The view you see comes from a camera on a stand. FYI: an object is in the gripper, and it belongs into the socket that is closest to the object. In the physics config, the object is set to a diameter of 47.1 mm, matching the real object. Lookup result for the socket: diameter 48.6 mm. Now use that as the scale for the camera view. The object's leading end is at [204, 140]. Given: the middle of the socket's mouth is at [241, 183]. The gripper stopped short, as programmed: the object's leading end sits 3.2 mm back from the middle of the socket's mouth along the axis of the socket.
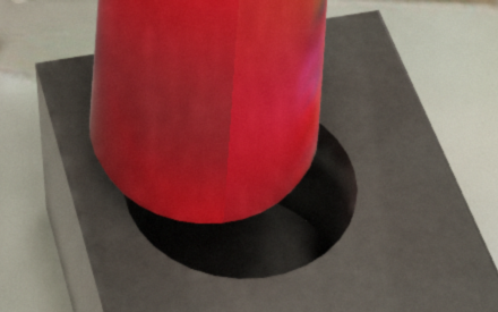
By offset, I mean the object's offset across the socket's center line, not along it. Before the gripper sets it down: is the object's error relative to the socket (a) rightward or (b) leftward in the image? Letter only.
b

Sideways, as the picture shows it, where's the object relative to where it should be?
Too far left

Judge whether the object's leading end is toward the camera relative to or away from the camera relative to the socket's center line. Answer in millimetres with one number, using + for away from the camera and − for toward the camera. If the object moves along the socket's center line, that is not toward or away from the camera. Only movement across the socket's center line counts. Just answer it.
8

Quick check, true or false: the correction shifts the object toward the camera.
True
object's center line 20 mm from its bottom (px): [208, 74]
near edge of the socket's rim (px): [235, 278]
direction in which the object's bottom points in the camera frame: [-0.12, 0.61, 0.78]
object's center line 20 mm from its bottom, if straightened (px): [207, 75]
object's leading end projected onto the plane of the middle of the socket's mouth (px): [203, 150]
